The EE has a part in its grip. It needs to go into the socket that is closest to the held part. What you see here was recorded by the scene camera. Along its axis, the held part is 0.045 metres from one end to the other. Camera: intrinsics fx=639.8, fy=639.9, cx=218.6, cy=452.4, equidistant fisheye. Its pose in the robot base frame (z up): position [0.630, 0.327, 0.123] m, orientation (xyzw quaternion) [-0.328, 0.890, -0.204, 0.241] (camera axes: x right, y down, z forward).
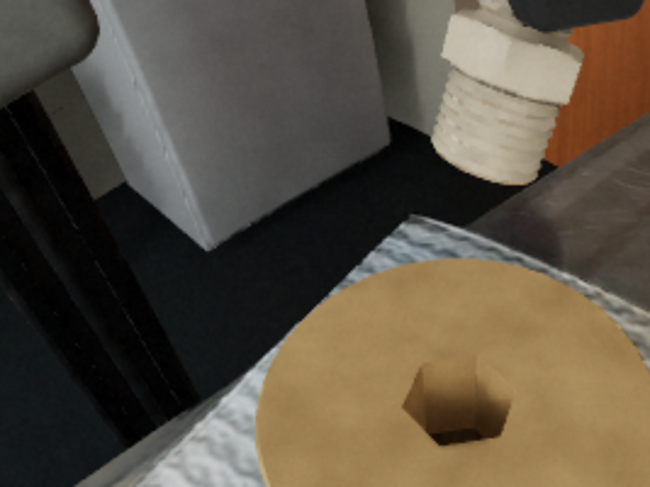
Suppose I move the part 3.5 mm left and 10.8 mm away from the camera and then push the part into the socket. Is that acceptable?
No. That move goes the wrong way. Tilt the part's tail end 18.7 deg left and 11.6 deg toward the camera, pivoting on its bottom. Move the part 3.5 mm left and 10.8 mm toward the camera. Then push it straight in.
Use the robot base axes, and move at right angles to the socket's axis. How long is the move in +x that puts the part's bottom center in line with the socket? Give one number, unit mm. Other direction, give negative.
-2.5
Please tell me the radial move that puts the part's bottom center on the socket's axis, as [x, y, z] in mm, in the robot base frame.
[-2.5, 11.1, 0.0]
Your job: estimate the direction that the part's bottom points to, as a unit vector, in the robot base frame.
[0.18, 0.33, -0.93]
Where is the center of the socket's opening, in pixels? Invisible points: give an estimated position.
(459, 398)
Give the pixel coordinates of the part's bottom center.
(483, 159)
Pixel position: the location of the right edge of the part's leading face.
(535, 177)
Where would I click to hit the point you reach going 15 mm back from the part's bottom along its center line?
(517, 45)
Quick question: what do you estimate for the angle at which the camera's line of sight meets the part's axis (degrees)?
70.3 deg
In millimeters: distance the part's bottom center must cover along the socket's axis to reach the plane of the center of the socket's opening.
33.9 mm
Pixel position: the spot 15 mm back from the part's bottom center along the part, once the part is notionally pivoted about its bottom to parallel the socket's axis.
(475, 46)
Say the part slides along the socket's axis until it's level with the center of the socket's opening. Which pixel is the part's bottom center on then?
(483, 344)
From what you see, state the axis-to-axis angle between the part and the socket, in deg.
21.9 deg
